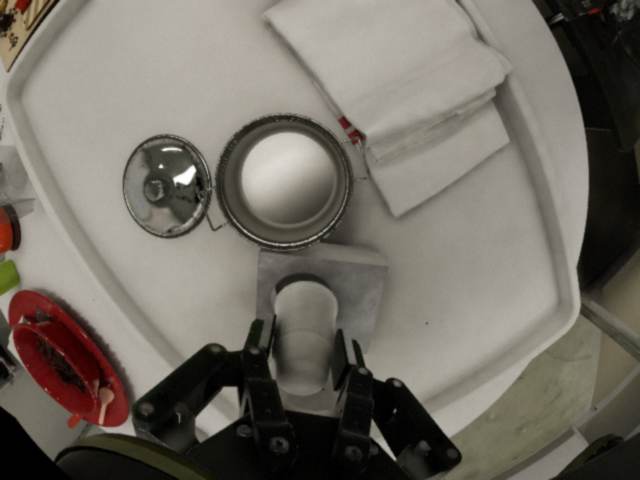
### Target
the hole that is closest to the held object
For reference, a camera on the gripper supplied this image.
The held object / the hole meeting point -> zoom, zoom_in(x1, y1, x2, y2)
zoom_in(200, 200, 410, 410)
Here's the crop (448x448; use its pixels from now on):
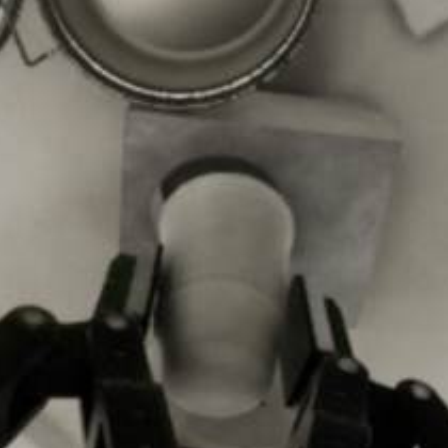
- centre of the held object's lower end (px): (226, 229)
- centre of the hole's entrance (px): (218, 217)
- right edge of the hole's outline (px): (286, 221)
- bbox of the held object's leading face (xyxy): [159, 171, 293, 280]
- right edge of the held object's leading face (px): (293, 233)
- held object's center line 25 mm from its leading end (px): (224, 276)
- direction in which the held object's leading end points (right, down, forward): [-0.01, -0.38, 0.92]
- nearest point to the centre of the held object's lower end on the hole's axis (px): (216, 240)
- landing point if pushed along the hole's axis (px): (227, 206)
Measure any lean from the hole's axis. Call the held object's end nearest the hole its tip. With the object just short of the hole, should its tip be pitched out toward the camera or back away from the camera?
Back away from the camera
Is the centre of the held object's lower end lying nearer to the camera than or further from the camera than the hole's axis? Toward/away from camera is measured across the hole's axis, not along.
nearer
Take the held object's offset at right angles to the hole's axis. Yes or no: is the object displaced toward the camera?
Yes
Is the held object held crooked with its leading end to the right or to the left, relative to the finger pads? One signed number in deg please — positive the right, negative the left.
0
